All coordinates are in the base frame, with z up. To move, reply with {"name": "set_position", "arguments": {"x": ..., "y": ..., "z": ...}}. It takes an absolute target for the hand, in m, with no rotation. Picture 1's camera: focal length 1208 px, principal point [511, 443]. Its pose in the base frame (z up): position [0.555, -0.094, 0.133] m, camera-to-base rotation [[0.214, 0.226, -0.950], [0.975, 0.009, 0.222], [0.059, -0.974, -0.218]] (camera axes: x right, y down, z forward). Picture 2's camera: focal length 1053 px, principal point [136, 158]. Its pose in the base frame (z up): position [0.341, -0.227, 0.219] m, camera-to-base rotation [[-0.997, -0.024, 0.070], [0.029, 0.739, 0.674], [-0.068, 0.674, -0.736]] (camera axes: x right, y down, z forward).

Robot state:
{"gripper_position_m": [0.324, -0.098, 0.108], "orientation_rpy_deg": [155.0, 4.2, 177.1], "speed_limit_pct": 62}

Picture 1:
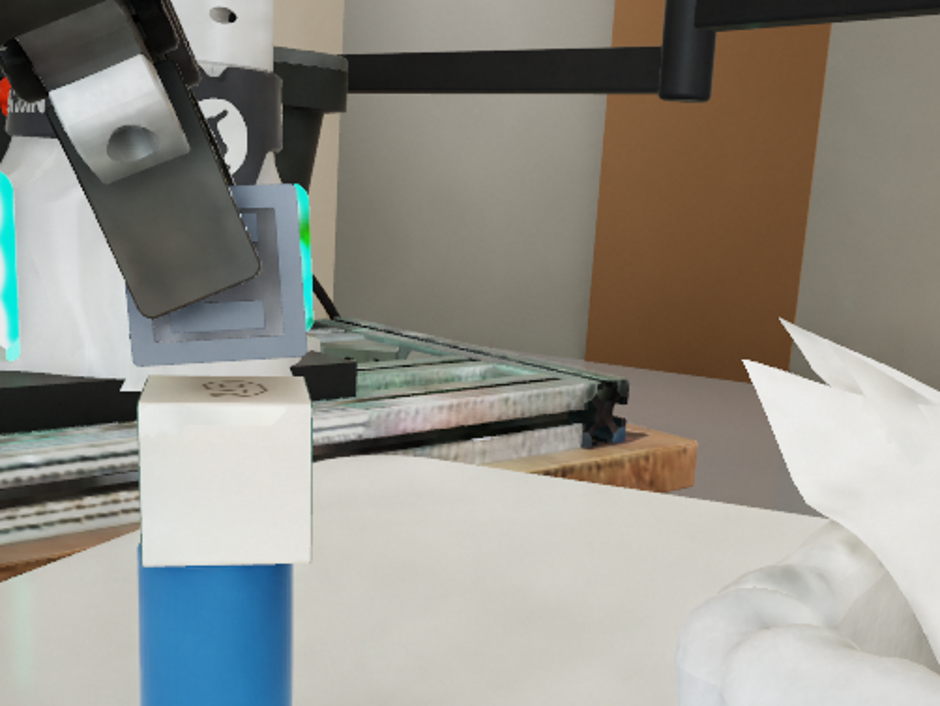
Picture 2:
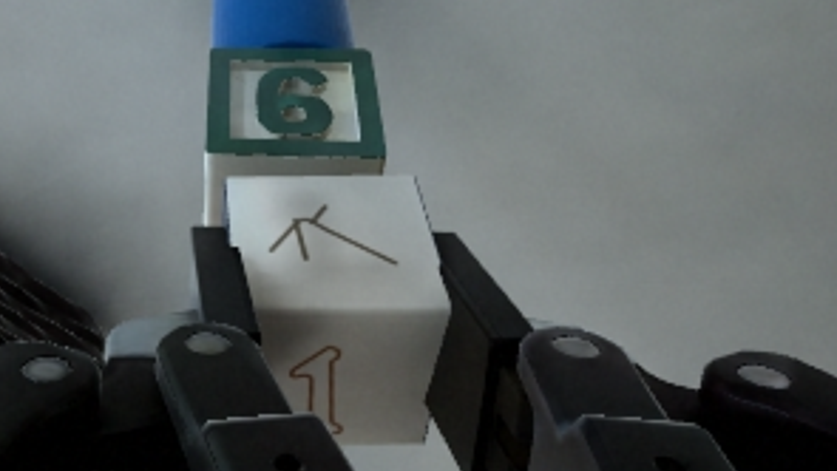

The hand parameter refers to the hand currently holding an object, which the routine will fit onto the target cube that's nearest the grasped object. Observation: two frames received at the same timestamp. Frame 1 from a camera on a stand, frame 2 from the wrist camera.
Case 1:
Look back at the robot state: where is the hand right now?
[0.324, -0.098, 0.108]
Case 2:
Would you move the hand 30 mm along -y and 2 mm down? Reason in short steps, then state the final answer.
Now at [0.324, -0.098, 0.108]
Move by [0.000, -0.030, -0.002]
x: 0.324 + 0.000 = 0.324
y: -0.098 - 0.030 = -0.128
z: 0.108 - 0.002 = 0.106
=> {"name": "set_position", "arguments": {"x": 0.324, "y": -0.128, "z": 0.106}}
